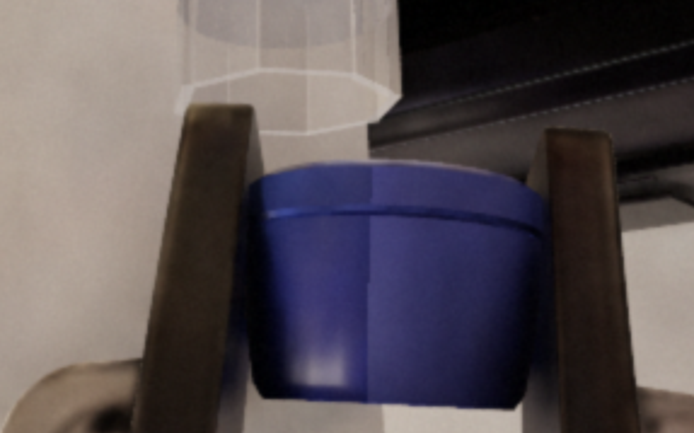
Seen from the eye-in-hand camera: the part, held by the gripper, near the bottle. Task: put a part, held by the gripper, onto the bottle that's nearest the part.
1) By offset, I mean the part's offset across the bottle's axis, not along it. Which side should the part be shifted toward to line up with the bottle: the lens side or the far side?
the far side
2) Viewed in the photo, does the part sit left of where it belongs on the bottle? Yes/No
No
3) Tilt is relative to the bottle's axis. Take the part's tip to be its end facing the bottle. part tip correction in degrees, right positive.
-5
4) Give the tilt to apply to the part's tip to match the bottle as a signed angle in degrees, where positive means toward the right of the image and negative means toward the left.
-5°
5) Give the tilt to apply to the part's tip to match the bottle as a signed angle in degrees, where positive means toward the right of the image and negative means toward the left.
-5°
